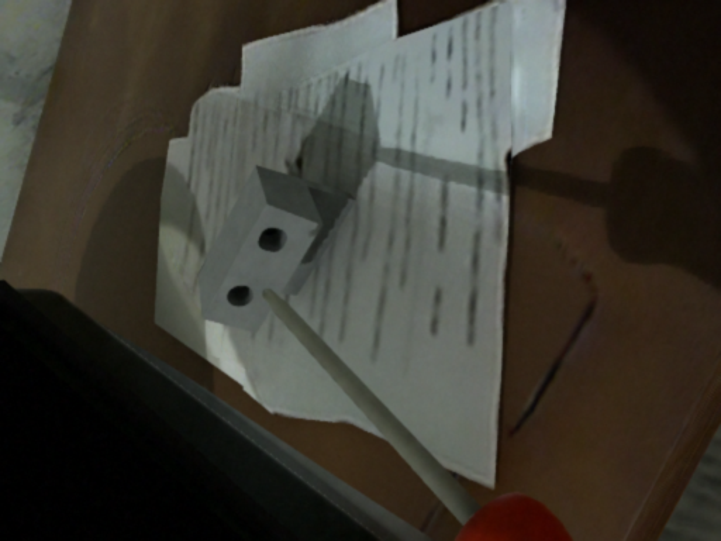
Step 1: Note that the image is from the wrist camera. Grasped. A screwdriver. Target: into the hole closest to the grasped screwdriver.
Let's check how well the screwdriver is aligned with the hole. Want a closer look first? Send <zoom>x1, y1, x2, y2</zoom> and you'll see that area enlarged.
<zoom>160, 210, 320, 370</zoom>
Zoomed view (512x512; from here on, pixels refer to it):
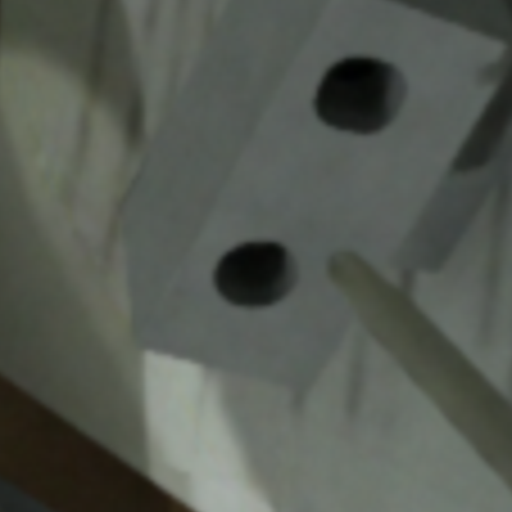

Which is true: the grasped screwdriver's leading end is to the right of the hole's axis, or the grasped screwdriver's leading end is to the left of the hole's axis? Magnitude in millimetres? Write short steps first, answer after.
Leading end at (333, 255), hole at (361, 95)
Gap along the axis ≈ 24.9 mm
Pushed straight in, it lands at (304, 134)
Its miss has a component of 64.9 px to the left
Scale that way ≈ 8.26 px/mm
Offset = 64.9 / 8.26 = 7.9 mm
So: 7.9 mm left

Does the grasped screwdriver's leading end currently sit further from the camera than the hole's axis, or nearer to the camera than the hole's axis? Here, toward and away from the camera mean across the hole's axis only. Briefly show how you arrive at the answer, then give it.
Leading end at (333, 255), hole at (361, 95)
Gap along the axis ≈ 24.9 mm
Pushed straight in, it lands at (304, 134)
Its miss has a component of 23.9 px further from the camera
Scale that way ≈ 6.73 px/mm
Offset = 23.9 / 6.73 = 3.6 mm
So: further

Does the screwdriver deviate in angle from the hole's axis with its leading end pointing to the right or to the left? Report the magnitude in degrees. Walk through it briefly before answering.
Leading end at (333, 255)
30 mm back along its center line: (447, 377)
If it were straight, that would be at (375, 430)
The difference has a component of 83.1 px to the right
At about 9.93 px/mm, that's 83.1 / 9.93 = 8.4 mm
Its rear end leans asin(8.4 / 30) = 16° that way, so its leading end points to the left
So: 16 degrees left

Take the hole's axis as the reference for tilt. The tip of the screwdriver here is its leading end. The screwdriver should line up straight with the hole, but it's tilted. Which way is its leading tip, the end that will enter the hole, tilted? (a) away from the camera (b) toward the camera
a

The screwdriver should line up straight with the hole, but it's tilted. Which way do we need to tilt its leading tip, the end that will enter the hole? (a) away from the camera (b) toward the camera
b

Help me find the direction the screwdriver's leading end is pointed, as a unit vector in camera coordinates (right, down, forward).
[-0.50, -0.39, 0.77]
